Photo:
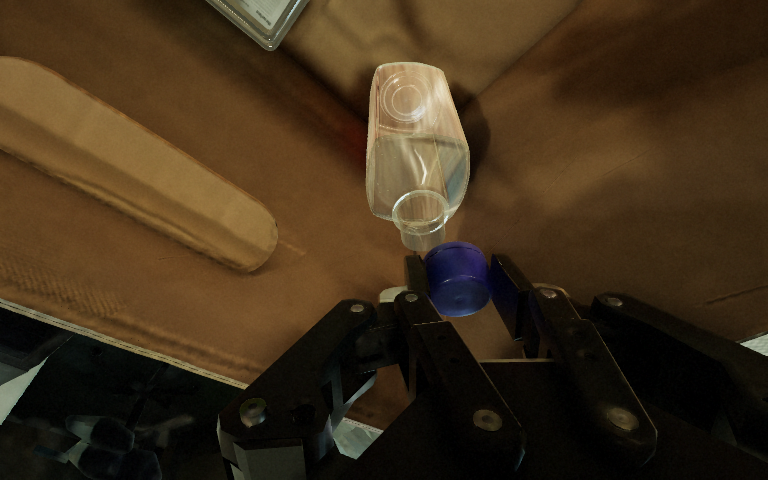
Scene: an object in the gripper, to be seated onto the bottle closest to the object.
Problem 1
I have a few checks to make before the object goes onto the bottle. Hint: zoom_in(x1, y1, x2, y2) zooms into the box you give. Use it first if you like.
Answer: zoom_in(320, 200, 500, 380)
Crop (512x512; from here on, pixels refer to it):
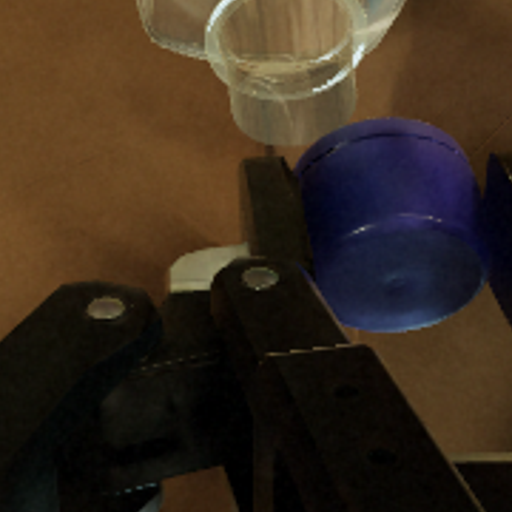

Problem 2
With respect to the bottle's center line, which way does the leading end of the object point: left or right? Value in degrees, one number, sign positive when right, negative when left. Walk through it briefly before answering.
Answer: Leading end at (378, 178)
20 mm back along its center line: (396, 273)
If it were straight, that would be at (396, 274)
The difference has a component of 0.1 px left
At about 6.59 px/mm, that's 0.1 / 6.59 = 0.0 mm
Its rear end leans asin(0.0 / 20) = 0° that way
Answer: 0

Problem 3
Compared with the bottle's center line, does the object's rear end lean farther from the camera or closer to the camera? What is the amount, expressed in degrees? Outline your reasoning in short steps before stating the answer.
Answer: If it were straight, the object would be seen about 48° from end-on
It's seen about 48° from end-on
Its rear end leans 48 - 48 = 0°
Answer: 0°

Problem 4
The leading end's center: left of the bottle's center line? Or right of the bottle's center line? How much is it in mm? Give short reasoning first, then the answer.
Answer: Leading end at (378, 178), bottle at (293, 104)
Gap along the axis ≈ 21.2 mm
Pushed straight on, it lands at (361, 93)
Its miss has a component of 68.6 px right
Scale that way ≈ 5.51 px/mm
Offset = 68.6 / 5.51 = 12.5 mm
Answer: 12.5 mm right

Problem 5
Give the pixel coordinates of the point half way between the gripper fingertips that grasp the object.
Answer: (386, 203)

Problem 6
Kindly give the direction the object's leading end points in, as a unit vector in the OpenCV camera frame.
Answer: [-0.01, -0.69, 0.73]

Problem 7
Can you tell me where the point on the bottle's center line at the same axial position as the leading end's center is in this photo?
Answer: (304, 190)

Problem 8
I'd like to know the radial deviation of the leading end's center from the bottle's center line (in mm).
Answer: 12.4
